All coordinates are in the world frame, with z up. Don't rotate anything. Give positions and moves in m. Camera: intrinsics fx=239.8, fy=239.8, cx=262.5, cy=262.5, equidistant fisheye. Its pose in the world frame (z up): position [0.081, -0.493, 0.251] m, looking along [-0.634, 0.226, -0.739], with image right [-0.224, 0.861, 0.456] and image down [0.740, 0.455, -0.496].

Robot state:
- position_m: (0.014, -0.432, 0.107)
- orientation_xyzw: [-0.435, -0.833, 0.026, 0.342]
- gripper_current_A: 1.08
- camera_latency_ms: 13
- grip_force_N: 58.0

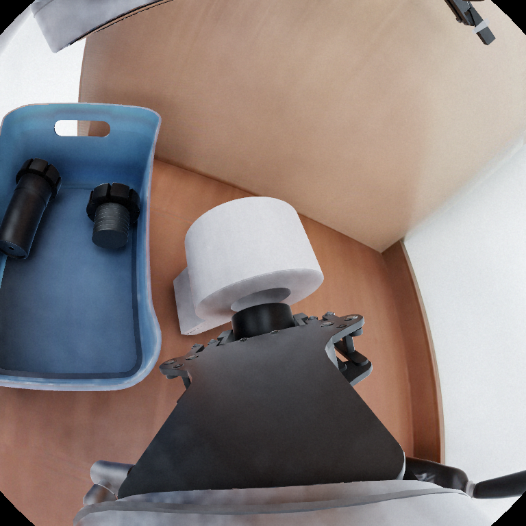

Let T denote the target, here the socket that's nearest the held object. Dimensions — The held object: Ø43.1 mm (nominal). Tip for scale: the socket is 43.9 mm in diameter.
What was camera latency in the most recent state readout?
13 ms

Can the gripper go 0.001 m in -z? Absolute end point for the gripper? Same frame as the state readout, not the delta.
(0.014, -0.432, 0.106)
